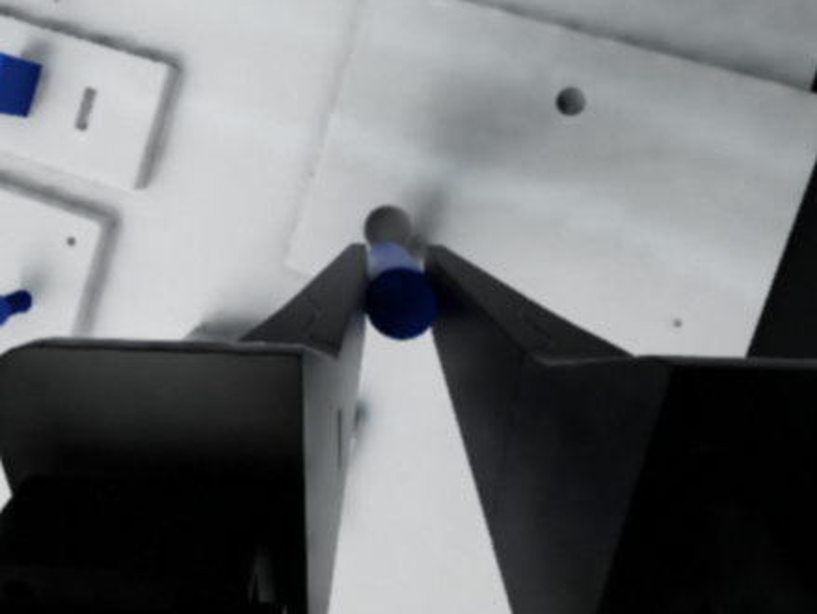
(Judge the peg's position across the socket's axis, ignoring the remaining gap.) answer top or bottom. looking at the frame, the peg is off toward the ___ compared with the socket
bottom
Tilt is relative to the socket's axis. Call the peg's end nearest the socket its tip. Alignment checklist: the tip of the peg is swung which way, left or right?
left
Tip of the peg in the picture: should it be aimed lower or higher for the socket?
higher
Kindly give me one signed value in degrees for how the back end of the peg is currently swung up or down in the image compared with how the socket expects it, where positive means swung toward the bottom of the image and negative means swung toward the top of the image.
-4°
